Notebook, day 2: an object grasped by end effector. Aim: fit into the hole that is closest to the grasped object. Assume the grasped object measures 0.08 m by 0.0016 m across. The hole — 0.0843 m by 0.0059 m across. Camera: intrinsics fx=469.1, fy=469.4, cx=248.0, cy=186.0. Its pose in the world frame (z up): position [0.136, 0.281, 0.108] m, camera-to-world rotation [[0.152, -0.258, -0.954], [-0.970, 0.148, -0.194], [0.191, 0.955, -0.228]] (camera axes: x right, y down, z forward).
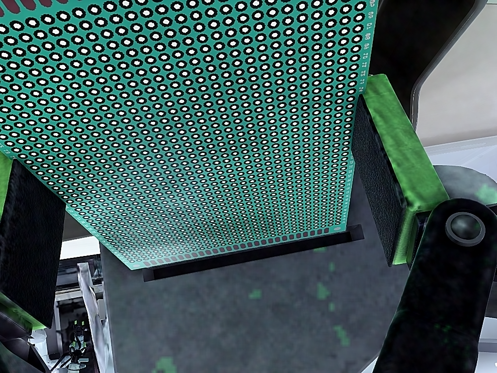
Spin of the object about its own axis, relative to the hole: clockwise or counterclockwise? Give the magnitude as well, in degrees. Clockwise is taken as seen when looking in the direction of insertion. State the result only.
2° clockwise
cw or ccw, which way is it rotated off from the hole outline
cw
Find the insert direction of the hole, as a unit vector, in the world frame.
[-0.99, -0.16, 0.00]
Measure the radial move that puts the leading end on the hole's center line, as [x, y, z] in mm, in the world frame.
[0.9, -5.8, 2.2]
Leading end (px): (237, 248)
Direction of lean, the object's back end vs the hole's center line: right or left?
Left
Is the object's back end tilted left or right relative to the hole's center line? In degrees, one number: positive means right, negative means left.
-7
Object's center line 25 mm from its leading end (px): (225, 221)
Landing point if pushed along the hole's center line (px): (237, 249)
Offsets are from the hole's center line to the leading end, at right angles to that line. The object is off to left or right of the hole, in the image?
Left
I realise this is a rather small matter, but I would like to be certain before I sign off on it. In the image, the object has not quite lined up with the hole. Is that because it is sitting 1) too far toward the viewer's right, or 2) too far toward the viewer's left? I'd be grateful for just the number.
2
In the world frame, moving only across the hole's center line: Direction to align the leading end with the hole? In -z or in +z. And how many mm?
2.2 mm +z
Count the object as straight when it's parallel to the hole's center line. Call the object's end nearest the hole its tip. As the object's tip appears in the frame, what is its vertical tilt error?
Tip tilted down
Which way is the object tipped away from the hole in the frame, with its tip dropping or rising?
dropping
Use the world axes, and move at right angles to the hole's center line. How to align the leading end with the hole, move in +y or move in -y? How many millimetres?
5.8 mm -y
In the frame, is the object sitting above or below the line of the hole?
Above
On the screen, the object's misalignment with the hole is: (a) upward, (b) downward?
(a) upward
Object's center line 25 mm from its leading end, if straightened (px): (234, 240)
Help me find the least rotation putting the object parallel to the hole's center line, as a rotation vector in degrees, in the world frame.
[3, -16, -4]
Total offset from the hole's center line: 6.2 mm
